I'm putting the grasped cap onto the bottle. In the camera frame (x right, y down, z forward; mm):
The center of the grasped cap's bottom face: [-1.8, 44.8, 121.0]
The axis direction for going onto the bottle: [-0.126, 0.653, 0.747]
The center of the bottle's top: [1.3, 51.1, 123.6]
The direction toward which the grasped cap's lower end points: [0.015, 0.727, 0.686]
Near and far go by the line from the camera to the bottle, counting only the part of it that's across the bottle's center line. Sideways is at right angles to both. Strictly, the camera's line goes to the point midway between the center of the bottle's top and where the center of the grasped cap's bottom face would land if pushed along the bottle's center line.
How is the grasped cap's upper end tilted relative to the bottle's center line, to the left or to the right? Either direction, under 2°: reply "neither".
Left
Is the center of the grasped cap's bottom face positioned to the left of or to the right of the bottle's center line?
Left
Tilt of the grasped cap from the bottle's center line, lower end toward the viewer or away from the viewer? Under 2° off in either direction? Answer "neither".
Toward
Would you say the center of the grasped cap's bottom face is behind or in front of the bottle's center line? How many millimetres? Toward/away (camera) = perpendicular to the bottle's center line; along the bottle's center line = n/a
1.6 mm behind
